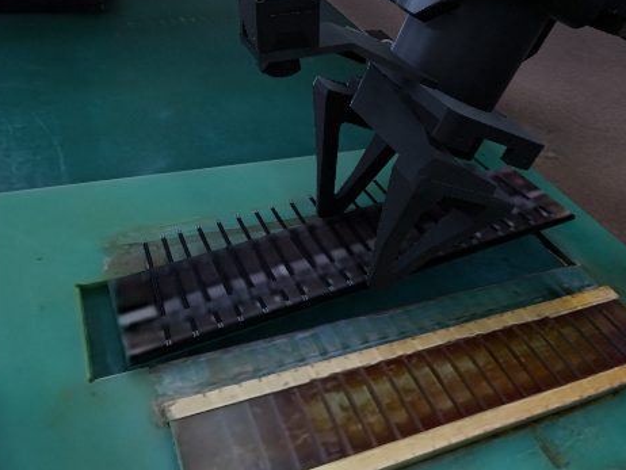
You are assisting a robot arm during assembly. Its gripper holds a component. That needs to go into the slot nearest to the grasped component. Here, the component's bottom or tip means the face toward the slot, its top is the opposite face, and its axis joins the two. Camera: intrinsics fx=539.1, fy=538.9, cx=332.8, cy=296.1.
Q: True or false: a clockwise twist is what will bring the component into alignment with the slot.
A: True
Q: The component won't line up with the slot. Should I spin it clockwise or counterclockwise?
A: Spin it 2° clockwise.
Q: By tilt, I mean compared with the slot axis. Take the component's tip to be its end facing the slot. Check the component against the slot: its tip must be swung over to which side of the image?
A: Left
